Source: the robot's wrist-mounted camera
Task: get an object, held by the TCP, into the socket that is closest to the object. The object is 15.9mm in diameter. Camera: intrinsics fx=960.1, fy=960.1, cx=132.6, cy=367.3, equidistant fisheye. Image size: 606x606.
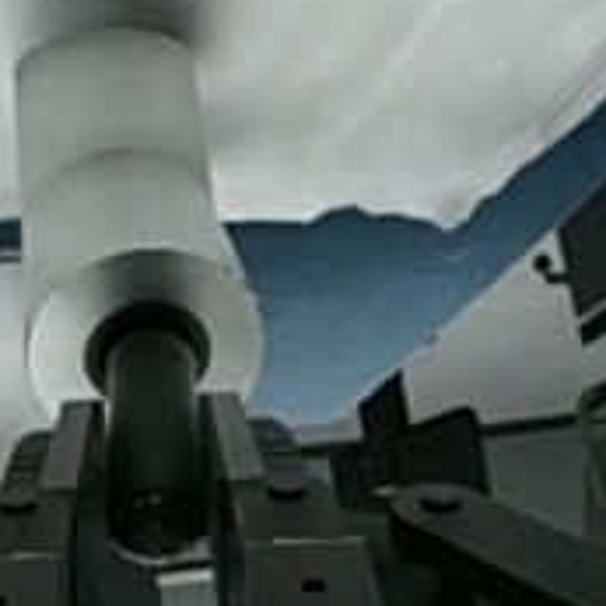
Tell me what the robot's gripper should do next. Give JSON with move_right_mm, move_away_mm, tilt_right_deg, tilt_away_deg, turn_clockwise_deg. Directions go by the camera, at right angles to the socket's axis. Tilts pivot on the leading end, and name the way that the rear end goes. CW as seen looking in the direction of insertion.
{"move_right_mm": -0.2, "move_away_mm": 0.5, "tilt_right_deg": 6, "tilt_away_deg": 1, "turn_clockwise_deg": 0}
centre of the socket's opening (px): (147,356)
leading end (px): (151,366)
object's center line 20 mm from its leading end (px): (153,431)
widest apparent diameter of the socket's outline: 103 px
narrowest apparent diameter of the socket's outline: 86 px
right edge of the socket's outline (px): (198,345)
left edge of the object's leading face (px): (108,373)
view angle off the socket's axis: 33°
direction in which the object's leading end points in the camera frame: [-0.01, -0.54, 0.84]
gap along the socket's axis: 4.1 mm
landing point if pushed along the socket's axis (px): (148,354)
